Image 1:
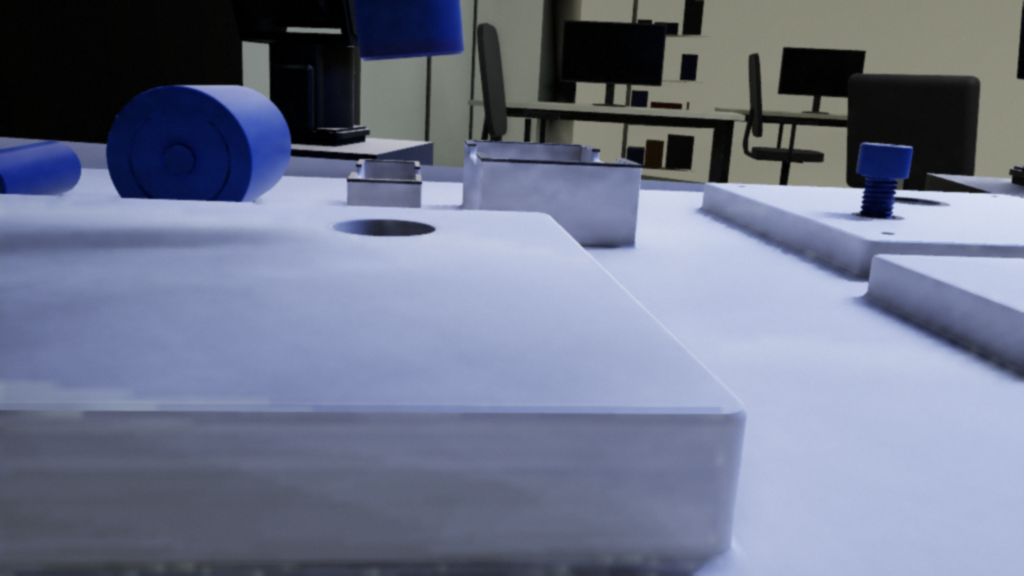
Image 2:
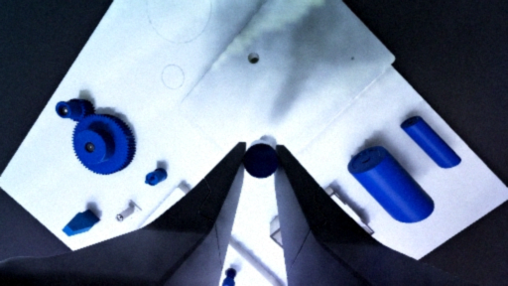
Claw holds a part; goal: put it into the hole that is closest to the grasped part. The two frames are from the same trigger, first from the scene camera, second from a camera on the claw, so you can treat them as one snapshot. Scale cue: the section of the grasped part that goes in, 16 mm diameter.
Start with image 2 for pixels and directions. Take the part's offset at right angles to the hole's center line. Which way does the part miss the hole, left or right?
left
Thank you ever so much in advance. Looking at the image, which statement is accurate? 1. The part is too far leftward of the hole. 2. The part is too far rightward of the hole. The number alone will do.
1
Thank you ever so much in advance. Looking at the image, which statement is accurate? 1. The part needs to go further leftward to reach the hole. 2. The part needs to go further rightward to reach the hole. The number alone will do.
2
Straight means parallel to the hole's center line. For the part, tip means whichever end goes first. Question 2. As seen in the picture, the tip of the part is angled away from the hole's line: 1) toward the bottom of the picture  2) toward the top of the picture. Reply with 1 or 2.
1
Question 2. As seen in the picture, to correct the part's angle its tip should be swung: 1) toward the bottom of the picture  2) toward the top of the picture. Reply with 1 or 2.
2
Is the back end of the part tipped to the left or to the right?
right
